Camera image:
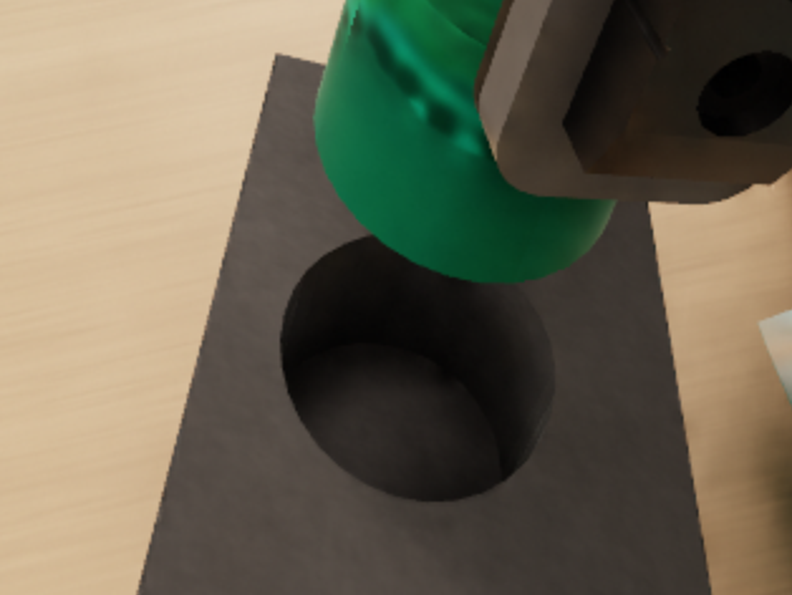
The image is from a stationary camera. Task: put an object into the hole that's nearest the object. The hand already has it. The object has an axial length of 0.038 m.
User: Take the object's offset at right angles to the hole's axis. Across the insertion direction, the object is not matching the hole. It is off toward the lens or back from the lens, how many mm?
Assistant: Toward the lens, 2.8 mm.
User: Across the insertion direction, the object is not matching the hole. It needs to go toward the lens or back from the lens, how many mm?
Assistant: Back from the lens, 2.8 mm.
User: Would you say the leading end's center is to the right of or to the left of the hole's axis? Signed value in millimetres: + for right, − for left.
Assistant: -3.1
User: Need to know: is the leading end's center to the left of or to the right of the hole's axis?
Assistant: Left
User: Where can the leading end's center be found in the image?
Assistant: [468, 145]
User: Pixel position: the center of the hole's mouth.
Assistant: [422, 352]
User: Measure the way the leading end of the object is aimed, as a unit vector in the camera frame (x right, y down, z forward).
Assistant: [-0.27, 0.73, 0.62]
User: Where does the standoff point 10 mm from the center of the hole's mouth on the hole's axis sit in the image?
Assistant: [445, 294]
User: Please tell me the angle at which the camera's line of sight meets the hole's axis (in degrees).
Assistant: 42.0°
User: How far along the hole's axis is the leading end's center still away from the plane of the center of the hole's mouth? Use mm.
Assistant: 32.1 mm
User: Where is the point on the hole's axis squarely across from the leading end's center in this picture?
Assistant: [505, 140]
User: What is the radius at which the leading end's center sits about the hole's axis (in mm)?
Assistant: 4.2 mm
